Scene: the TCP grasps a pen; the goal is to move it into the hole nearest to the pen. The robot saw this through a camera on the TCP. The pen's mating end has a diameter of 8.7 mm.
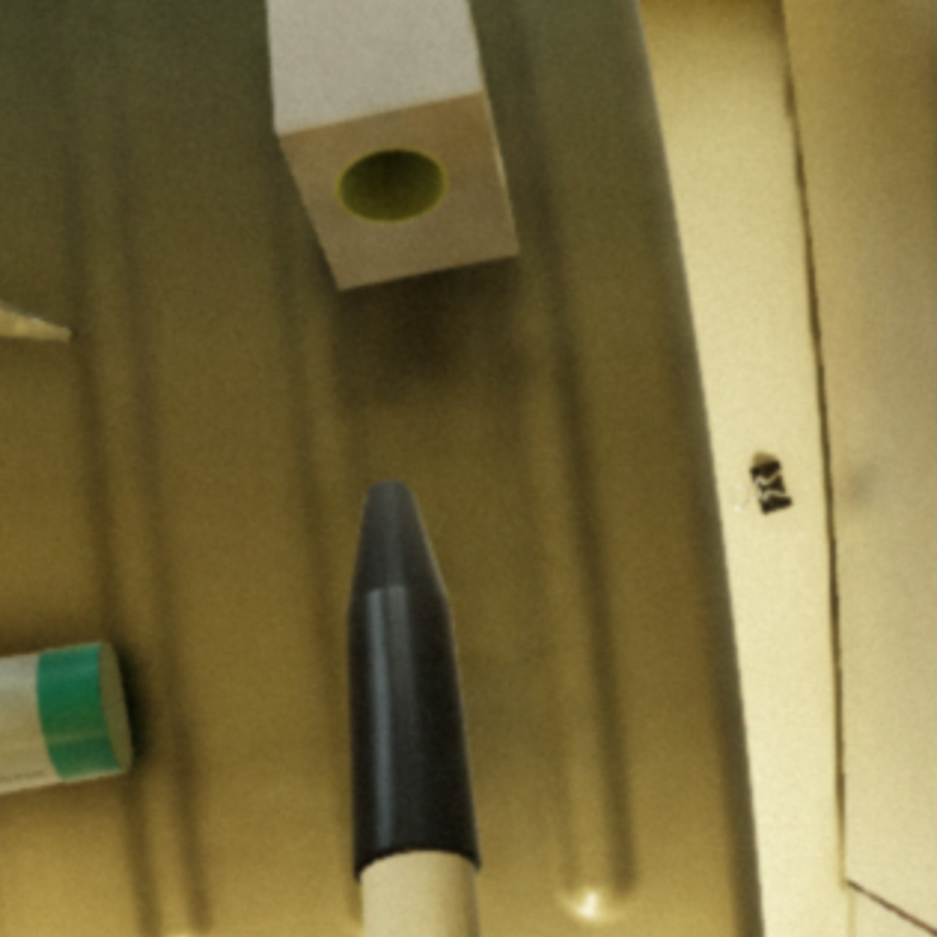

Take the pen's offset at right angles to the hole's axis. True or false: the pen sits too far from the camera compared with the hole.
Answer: True

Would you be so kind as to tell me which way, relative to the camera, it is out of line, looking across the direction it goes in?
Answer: Away from the camera

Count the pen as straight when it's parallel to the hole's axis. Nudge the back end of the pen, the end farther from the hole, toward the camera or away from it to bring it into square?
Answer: Away from it

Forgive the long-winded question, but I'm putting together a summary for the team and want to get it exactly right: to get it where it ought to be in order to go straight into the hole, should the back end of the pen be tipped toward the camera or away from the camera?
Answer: Away

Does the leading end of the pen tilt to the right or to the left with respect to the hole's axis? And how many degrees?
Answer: Right, 1°
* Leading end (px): (388, 493)
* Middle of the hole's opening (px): (391, 186)
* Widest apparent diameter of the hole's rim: 106 px
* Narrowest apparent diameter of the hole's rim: 71 px
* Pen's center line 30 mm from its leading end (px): (414, 825)
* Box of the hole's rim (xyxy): [339, 150, 444, 221]
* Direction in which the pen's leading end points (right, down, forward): [-0.04, -0.83, 0.55]
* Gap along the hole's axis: 29 mm
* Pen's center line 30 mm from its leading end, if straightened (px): (423, 843)
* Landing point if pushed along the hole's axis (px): (359, 225)
